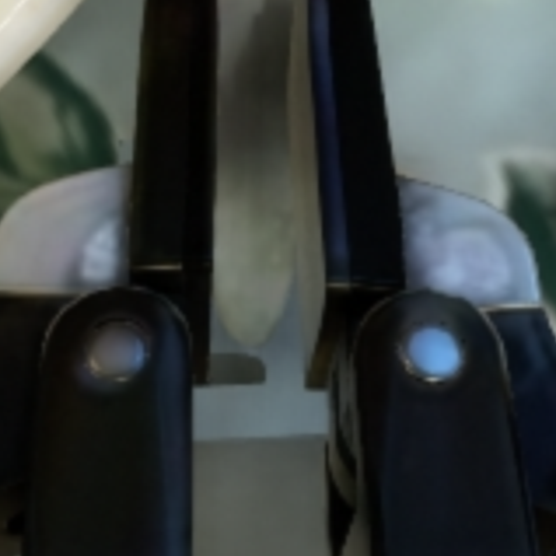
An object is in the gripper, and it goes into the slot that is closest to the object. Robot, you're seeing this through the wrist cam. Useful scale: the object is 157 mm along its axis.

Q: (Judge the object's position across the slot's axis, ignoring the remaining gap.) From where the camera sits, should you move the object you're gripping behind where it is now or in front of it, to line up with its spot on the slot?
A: In front

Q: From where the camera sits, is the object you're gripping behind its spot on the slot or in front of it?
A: Behind

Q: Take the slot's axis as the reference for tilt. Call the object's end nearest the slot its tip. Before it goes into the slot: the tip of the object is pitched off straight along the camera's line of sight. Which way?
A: Toward the lens

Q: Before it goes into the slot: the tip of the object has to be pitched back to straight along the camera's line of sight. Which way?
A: Away from the lens

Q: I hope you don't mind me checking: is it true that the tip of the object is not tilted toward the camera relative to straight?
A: No

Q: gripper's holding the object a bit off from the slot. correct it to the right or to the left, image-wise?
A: to the left

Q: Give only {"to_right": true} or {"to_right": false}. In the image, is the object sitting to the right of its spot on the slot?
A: {"to_right": true}

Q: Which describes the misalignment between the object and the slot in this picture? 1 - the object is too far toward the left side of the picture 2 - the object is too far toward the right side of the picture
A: 2

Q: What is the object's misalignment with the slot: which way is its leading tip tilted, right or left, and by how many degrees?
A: Left, 4.6 degrees

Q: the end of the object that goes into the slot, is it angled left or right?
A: left

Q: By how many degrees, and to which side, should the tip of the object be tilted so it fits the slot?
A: 4.6° to the right
